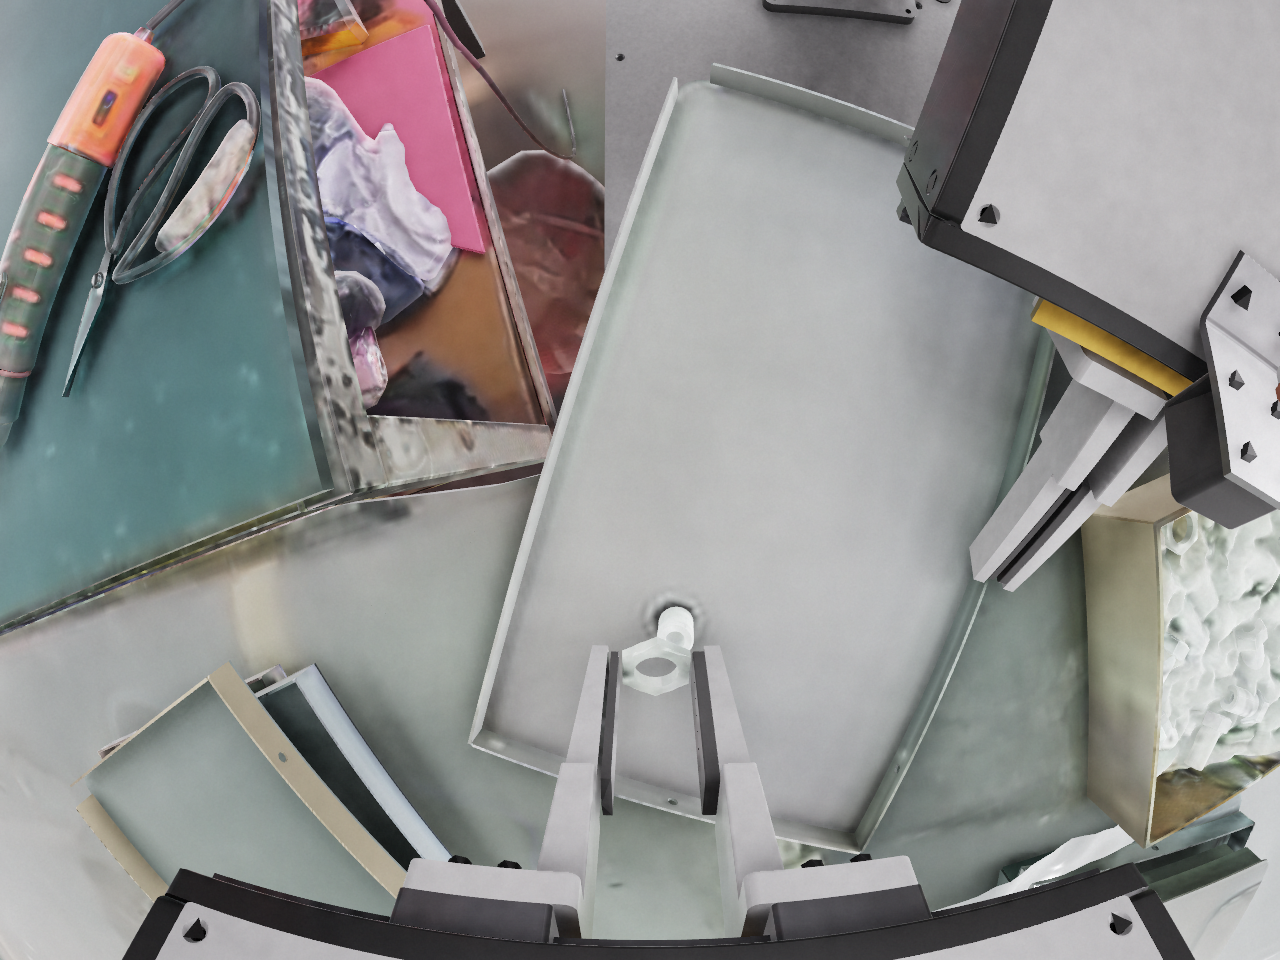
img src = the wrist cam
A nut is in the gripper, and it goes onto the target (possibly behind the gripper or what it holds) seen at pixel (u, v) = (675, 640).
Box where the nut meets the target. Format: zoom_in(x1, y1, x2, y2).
zoom_in(600, 610, 730, 740)
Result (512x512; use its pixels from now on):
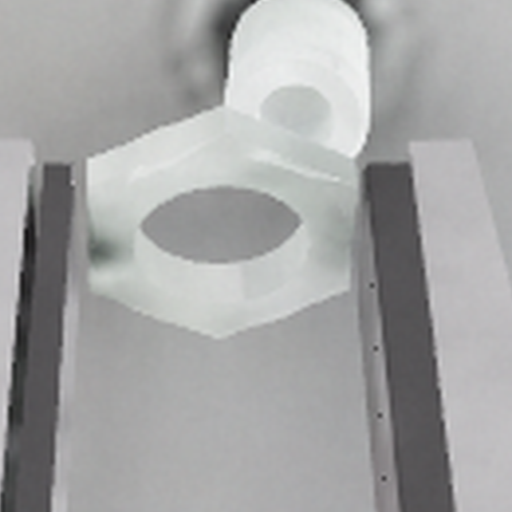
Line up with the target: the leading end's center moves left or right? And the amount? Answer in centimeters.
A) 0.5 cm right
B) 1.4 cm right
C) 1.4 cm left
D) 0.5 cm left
A
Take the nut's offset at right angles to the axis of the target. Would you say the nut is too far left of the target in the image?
Yes
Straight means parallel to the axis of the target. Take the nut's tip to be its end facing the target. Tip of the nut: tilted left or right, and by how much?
Left by 6°
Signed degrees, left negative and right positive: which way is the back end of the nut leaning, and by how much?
+6°
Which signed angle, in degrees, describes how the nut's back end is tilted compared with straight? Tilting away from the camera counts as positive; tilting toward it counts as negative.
+25°
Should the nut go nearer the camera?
No
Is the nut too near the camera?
Yes
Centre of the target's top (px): [295, 120]
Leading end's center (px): [220, 206]
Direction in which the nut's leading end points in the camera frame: [0.00, -0.50, 0.87]
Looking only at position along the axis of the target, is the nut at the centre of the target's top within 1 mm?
No
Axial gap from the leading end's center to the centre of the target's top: 2.4 cm
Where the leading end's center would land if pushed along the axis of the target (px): [234, 92]
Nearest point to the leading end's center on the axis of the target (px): [289, 237]
